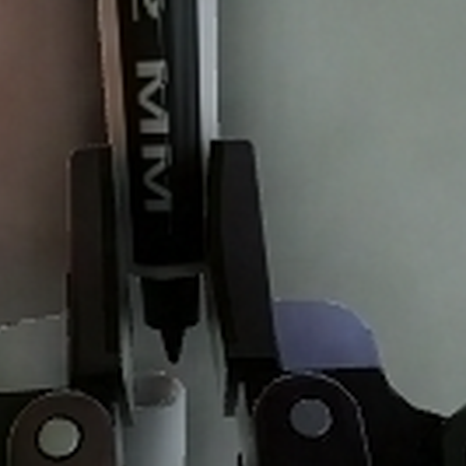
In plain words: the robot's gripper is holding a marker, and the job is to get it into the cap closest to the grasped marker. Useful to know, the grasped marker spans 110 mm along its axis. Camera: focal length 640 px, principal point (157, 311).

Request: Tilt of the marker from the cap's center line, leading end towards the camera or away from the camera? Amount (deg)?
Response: 0°
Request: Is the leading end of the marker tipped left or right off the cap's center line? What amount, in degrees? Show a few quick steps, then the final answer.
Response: Leading end at (173, 360)
50 mm back along its center line: (159, 60)
If it were straight, that would be at (164, 60)
The difference has a component of 4.6 px left
At about 6.68 px/mm, that's 4.6 / 6.68 = 0.7 mm
Its tail end leans asin(0.7 / 50) = 1° that way, so its leading end points right
Final answer: Right, 1°
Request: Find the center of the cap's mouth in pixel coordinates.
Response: (139, 389)
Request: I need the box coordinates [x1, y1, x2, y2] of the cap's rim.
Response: [107, 374, 172, 405]
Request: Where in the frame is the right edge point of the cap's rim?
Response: (172, 387)
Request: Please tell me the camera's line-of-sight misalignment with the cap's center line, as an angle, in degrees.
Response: 61°
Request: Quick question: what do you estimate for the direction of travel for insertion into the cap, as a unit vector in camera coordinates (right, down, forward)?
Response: [0.04, 0.93, 0.37]
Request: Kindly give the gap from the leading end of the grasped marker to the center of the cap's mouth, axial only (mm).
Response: 6.6 mm
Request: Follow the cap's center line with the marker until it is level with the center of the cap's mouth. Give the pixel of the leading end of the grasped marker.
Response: (174, 393)
